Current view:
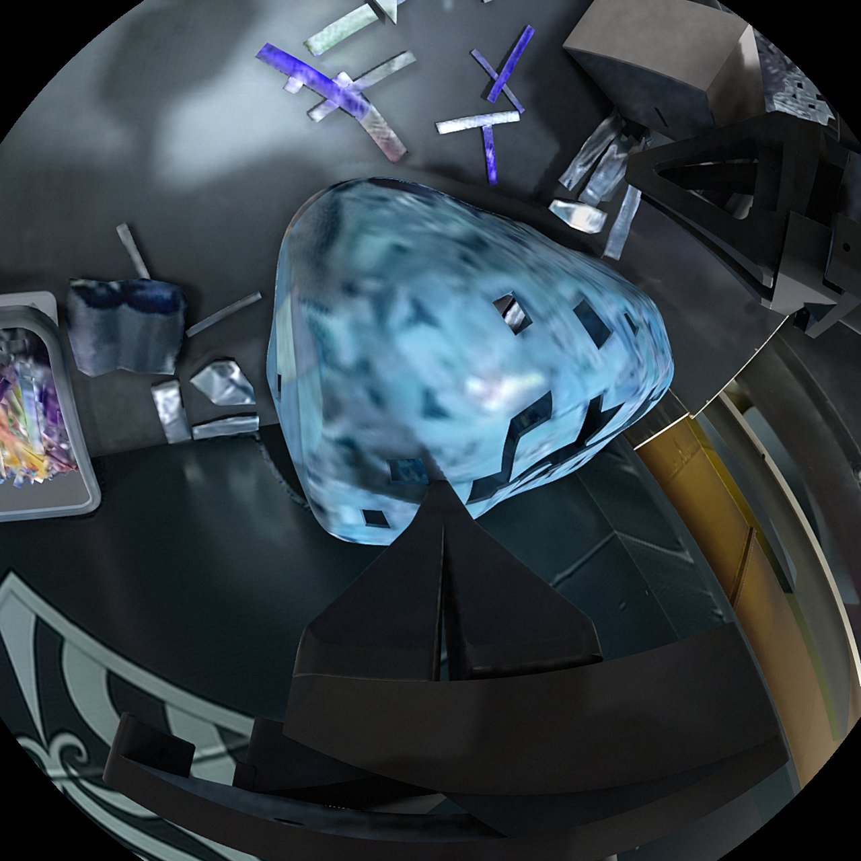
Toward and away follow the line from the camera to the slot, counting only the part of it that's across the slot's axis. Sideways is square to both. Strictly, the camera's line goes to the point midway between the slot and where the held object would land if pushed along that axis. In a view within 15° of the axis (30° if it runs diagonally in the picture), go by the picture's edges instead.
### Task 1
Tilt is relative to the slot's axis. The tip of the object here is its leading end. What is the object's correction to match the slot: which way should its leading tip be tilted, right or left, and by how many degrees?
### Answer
Right, 14 degrees
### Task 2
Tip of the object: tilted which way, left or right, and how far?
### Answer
14° to the left
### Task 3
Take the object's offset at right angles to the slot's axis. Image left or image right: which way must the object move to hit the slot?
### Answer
Image left
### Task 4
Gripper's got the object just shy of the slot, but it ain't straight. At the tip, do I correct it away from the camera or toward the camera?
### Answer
Toward
